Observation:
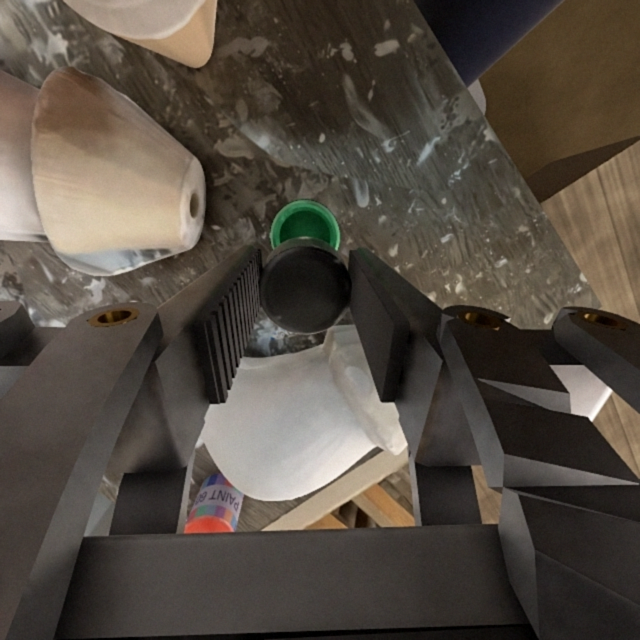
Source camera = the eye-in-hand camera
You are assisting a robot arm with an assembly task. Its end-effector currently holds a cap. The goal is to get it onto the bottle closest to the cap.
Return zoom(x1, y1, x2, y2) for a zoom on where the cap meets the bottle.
zoom(190, 130, 420, 360)
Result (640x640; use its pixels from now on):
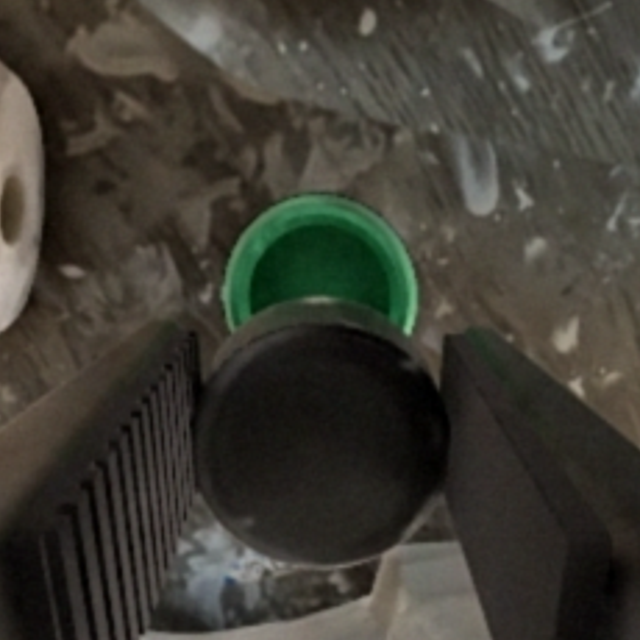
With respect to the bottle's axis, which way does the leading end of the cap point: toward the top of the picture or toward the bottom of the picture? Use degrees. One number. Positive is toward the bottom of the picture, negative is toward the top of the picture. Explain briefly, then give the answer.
Leading end at x=320, y=415
10 mm back along its center line: x=321, y=439
If it were straight, that would be at x=320, y=427
The difference has a component of 12.6 px toward the bottom of the picture
At about 7.07 px/mm, that's 12.6 / 7.07 = 1.8 mm
Its rear end leans asin(1.8 / 10) = 10° that way, so its leading end points toward the top of the picture
Answer: -10
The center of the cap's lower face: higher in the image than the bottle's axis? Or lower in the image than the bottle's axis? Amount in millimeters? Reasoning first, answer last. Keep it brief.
Leading end at x=320, y=415, bottle at x=319, y=301
Gap along the axis ≈ 8.9 mm
Pushed straight on, it lands at x=320, y=407
Its miss has a component of 105.7 px toward the bottom of the picture
Scale that way ≈ 6.38 px/mm
Offset = 105.7 / 6.38 = 16.6 mm
Answer: lower, 16.6 mm
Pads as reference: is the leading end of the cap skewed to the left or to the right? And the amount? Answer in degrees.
left, 1 degree
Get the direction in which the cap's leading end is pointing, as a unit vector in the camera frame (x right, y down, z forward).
[-0.06, -0.46, 0.88]
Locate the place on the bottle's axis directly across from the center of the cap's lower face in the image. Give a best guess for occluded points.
x=319, y=302
